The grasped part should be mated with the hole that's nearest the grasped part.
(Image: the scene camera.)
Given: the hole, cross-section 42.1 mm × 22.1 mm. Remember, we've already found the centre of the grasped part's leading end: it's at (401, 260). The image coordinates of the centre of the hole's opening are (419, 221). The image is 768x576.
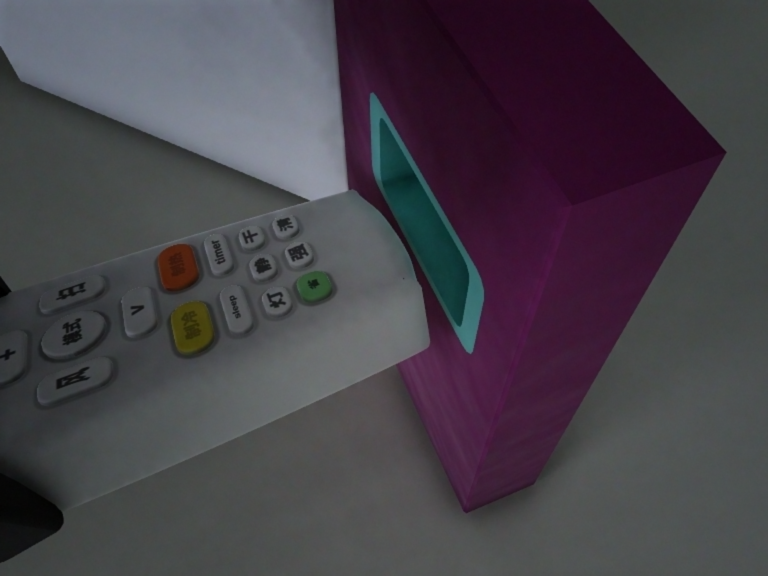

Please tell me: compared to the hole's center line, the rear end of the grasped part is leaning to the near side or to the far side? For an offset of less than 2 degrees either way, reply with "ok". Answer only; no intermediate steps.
ok

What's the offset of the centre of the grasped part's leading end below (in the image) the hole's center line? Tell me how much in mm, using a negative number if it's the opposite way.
6.6

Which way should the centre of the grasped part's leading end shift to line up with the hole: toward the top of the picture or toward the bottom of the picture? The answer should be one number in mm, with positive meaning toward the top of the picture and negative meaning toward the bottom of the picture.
6.6

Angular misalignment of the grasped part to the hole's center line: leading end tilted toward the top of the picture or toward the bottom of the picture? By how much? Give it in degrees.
1 degree up

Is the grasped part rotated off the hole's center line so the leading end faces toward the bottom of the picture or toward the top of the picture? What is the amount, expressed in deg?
1 degree up

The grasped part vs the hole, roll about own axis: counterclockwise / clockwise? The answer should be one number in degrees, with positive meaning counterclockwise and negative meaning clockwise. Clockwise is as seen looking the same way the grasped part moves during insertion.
18

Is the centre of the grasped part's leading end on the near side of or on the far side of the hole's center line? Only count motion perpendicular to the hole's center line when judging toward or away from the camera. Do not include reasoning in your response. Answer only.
Far side

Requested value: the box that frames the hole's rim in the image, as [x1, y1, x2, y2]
[379, 111, 471, 332]

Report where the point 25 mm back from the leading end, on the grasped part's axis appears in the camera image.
(290, 300)

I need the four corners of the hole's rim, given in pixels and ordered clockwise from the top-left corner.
(379, 111), (471, 271), (460, 332), (380, 183)

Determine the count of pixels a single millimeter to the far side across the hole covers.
1.4

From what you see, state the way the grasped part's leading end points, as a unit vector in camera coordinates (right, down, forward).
[0.92, -0.34, 0.17]

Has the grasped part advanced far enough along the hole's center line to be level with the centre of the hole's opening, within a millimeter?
No

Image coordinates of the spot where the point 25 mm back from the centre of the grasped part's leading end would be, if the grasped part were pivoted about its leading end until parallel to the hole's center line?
(290, 299)

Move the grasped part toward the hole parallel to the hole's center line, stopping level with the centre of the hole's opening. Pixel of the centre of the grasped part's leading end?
(417, 255)

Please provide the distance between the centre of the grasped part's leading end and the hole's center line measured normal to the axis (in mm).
12.2
